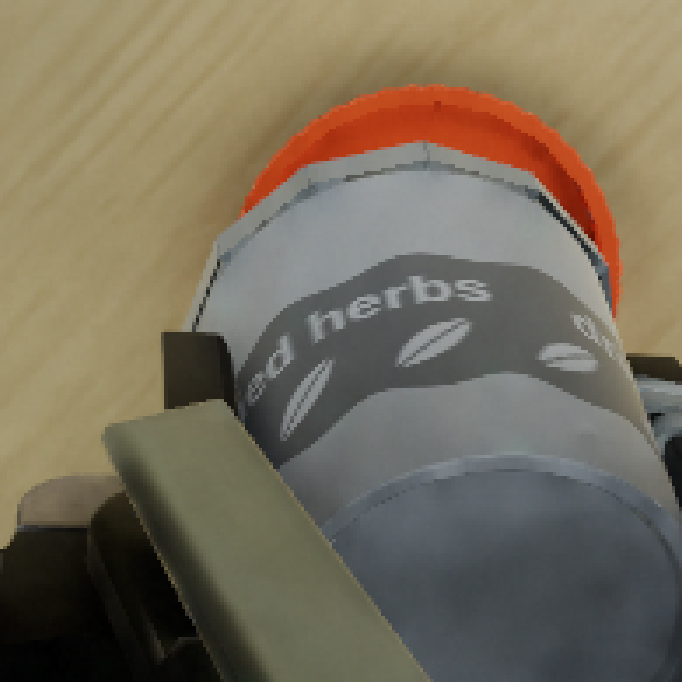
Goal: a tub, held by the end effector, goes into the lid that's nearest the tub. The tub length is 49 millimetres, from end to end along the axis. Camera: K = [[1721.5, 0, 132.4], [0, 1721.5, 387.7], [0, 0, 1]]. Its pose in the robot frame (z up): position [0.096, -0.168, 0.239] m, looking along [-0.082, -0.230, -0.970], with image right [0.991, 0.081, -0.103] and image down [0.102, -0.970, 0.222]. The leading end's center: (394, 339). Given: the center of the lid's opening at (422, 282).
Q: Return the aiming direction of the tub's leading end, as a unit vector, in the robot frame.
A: [-0.14, 0.31, -0.94]
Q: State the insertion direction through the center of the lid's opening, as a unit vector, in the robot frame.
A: [0.00, 0.00, -1.00]
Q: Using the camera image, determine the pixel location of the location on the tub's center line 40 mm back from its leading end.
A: (463, 569)
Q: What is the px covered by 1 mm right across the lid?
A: 7.7
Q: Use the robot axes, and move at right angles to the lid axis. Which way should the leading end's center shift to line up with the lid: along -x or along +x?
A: +x
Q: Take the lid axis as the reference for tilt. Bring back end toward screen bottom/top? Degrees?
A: Toward screen top, 19°
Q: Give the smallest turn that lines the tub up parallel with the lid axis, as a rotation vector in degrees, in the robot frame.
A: [-18, -8, 0]
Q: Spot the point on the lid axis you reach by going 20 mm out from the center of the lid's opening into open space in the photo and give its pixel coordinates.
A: (431, 309)
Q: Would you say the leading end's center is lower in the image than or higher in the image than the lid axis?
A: higher
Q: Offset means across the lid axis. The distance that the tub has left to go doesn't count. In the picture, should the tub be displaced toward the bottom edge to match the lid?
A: Yes
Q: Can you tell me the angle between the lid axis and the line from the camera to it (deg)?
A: 10°
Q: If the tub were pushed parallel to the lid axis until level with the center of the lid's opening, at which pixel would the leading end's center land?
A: (379, 272)
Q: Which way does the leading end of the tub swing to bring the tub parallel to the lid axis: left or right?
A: right
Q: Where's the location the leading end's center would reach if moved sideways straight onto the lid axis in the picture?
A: (447, 352)
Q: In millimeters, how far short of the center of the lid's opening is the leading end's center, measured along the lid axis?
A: Can't tell exactly when looking along the axis: roughly 29 to 53 mm. A side view would help.
